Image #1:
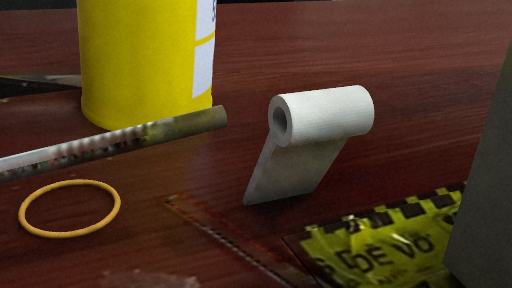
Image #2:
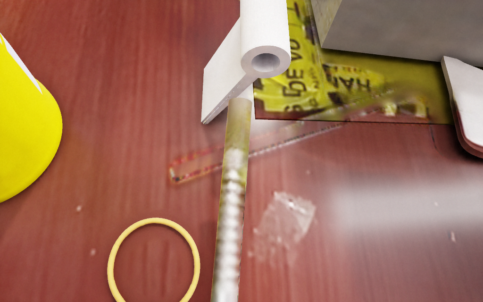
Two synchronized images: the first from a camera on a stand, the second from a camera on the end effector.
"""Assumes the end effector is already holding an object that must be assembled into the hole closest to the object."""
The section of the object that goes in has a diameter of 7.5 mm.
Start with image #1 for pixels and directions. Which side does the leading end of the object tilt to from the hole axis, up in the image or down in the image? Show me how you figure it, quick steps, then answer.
Leading end at (223, 116)
50 mm back along its center line: (64, 156)
If it were straight, that would be at (61, 137)
The difference has a component of 19.2 px down in the image
At about 3.45 px/mm, that's 19.2 / 3.45 = 5.6 mm
Its rear end leans asin(5.6 / 50) = 6° that way, so its leading end points up in the image
Answer: up
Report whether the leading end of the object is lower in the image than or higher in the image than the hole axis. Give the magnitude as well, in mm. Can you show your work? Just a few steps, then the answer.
Leading end at (223, 116), hole at (279, 121)
Gap along the axis ≈ 15.8 mm
Pushed straight in, it lands at (267, 110)
Its miss has a component of 12.5 px up in the image
Scale that way ≈ 3.07 px/mm
Offset = 12.5 / 3.07 = 4.1 mm
Answer: 4.1 mm higher
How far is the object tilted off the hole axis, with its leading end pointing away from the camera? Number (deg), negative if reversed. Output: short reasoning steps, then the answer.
If it were straight, the object would be seen about 68° from end-on
It's seen about 76° from end-on
Its rear end leans 76 - 68 = 8° away from the camera, so its leading end points toward the camera
Answer: -8
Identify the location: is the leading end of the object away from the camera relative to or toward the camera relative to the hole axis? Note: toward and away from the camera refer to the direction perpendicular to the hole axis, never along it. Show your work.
Image #1: leading end at (223, 116), hole at (279, 121)
Image #2: leading end at (240, 102), hole at (265, 63)
Let g be the gap along the axis, d the offset away from image #1's camera, and s the offset downward in image #1
s ≈ -4.1 mm
In image #1 it looks 17.5 mm out along the axis: 0.89 g + 0.46 d + 0.01 s = 17.5
In image #2 it looks -8.3 mm across the axis (right is positive): -0.95 d + 0.3 s = -8.3
Solving: g = 15.9 mm, d = 7.4 mm
Answer: away
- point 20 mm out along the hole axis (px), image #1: (222, 129)
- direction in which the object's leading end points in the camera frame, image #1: [0.92, -0.25, 0.29]
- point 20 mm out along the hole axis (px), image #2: (267, 115)
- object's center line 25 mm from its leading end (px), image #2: (234, 182)
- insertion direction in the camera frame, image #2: [0.00, -0.92, 0.39]
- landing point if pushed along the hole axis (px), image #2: (240, 61)
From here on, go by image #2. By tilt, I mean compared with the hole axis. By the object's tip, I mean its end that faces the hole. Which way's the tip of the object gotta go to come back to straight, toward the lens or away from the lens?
Away
